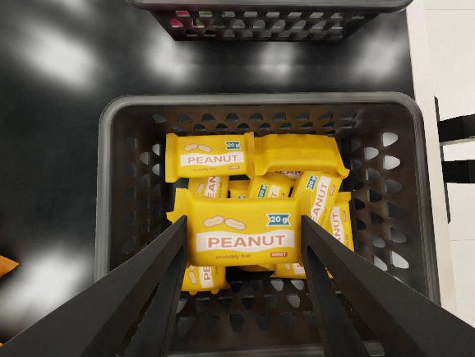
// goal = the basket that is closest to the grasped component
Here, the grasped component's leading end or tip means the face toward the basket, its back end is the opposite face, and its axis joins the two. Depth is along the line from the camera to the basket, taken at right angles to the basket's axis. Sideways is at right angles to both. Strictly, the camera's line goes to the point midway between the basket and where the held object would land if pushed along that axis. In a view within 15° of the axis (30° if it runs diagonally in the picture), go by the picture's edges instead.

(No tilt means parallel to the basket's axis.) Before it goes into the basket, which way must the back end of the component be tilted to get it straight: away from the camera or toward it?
The back end must be tilted 6° toward the camera.
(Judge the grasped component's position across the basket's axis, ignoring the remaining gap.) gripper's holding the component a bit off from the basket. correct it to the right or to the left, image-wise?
to the right
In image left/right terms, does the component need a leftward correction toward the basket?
No
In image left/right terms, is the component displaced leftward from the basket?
Yes
